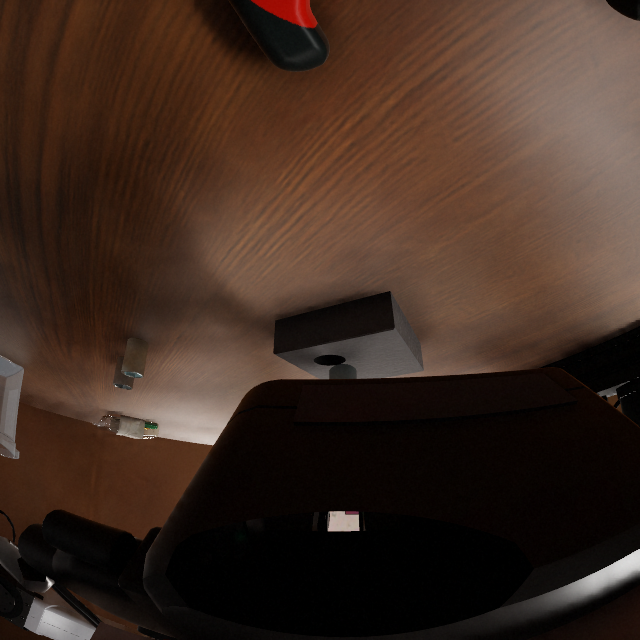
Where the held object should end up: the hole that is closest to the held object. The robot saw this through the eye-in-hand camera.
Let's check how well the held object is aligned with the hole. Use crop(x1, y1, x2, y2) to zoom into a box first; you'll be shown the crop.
crop(290, 300, 400, 410)
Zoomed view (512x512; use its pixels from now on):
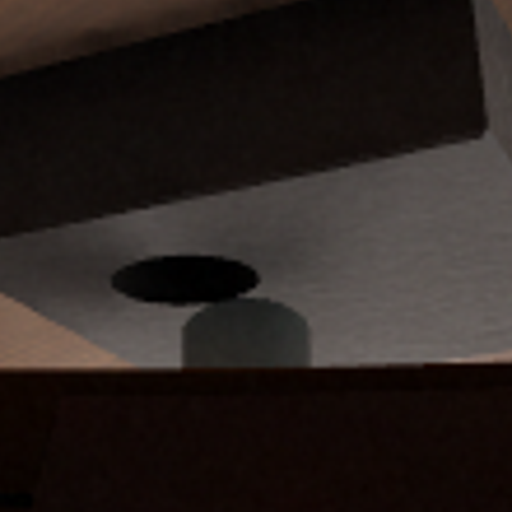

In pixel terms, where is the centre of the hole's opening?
x=185, y=281

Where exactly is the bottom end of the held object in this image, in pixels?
x=245, y=327

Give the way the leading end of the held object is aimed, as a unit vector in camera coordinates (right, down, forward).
[0.02, -0.78, 0.63]

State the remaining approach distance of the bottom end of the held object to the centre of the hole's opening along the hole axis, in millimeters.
5.0 mm

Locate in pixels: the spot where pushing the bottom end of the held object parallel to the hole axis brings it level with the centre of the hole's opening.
x=244, y=279

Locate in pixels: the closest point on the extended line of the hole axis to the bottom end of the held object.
x=185, y=329

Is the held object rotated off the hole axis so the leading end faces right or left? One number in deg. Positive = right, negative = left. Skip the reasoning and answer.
1

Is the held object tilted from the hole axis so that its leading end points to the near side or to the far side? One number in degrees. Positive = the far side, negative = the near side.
12

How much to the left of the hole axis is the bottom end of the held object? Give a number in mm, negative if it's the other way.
-5.9

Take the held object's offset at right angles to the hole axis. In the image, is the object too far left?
No
